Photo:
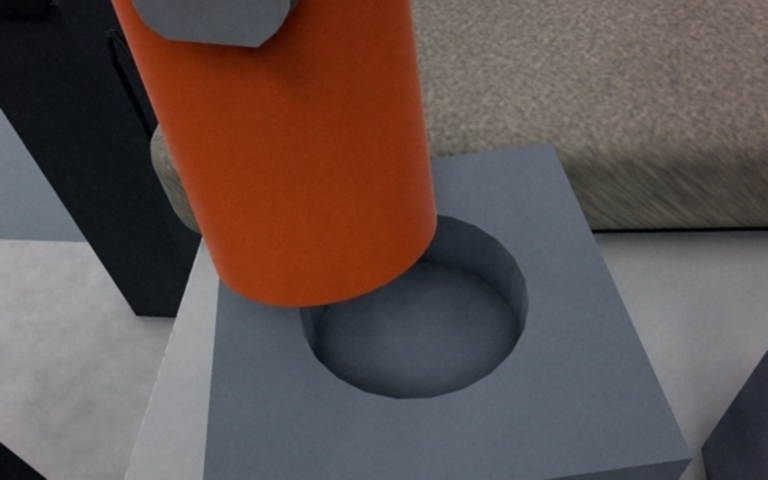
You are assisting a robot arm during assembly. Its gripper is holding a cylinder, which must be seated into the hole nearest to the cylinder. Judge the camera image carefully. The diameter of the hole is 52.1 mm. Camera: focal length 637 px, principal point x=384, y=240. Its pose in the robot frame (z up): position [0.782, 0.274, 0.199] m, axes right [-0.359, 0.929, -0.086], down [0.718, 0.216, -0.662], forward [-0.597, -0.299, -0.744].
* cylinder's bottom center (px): x=325, y=233
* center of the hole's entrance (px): x=412, y=295
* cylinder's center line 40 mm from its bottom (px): x=280, y=53
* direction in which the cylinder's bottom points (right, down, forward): [0.15, 0.80, 0.58]
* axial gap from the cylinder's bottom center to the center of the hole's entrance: 18.2 mm
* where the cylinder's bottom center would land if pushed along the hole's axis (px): x=337, y=284
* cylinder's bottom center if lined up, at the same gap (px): x=407, y=243
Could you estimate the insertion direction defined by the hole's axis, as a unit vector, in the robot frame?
[0.00, 0.00, -1.00]
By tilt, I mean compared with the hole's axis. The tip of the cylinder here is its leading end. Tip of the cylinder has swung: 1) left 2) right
2
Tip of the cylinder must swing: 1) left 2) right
1
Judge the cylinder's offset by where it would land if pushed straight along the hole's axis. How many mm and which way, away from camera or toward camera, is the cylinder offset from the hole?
6.7 mm away from the camera.
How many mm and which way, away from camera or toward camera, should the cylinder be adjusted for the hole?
6.7 mm toward the camera.
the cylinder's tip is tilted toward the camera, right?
yes
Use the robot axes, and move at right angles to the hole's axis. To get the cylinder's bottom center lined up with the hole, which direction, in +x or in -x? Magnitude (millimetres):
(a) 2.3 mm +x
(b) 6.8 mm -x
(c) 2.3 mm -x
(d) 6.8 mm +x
c
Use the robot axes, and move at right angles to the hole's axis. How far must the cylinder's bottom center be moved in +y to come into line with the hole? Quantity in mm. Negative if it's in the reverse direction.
+18.0
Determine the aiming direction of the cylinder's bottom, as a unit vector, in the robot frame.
[0.18, 0.14, -0.97]
